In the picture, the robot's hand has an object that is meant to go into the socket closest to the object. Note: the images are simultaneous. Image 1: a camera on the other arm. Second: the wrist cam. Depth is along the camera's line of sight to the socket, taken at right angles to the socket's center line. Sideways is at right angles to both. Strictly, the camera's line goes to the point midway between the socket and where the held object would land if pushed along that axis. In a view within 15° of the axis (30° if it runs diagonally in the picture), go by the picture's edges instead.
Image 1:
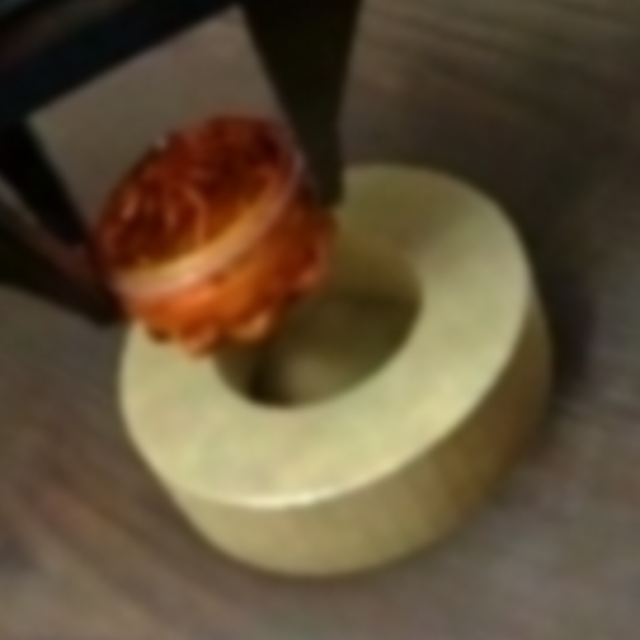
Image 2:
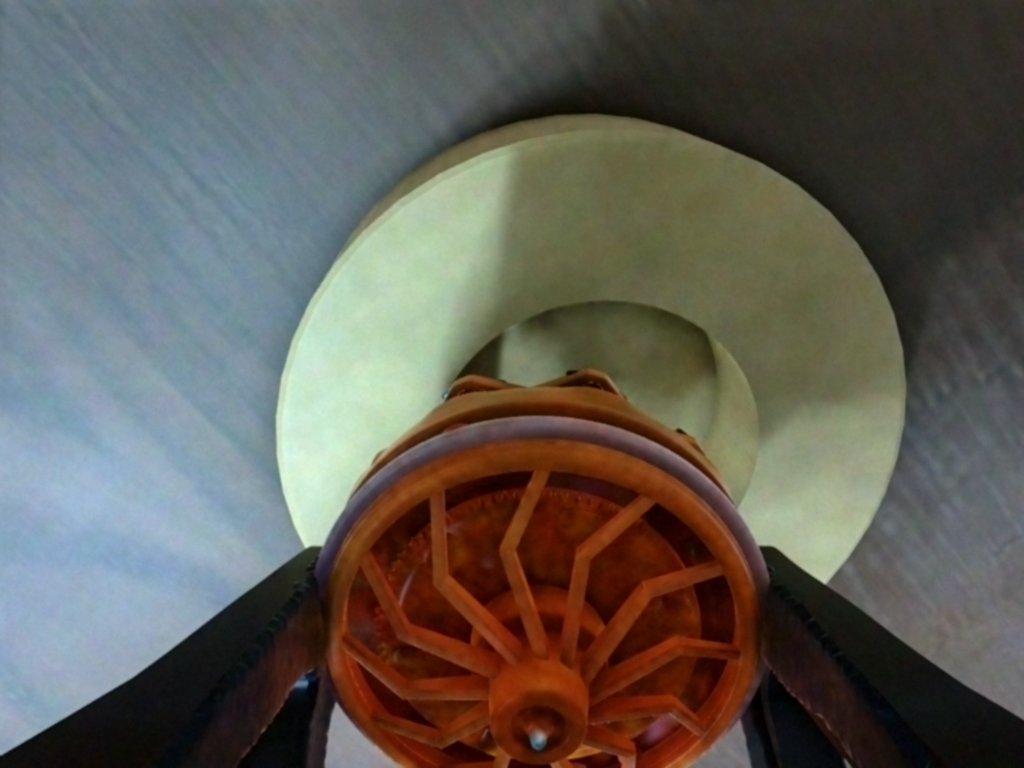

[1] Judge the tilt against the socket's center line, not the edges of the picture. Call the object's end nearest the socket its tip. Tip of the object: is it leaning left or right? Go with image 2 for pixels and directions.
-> Right.

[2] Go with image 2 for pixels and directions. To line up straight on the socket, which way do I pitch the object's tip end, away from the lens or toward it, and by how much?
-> Toward the lens, 5°

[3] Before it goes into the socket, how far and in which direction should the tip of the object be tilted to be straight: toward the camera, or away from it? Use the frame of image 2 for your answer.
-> 5° toward the camera

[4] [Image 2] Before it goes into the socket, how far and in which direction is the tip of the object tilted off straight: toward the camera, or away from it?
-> 5° away from the camera

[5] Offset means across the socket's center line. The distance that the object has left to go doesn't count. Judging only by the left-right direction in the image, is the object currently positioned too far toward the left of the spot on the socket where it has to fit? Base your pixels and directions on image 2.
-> Yes

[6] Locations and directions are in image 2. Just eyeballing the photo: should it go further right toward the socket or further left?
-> It should go further right.
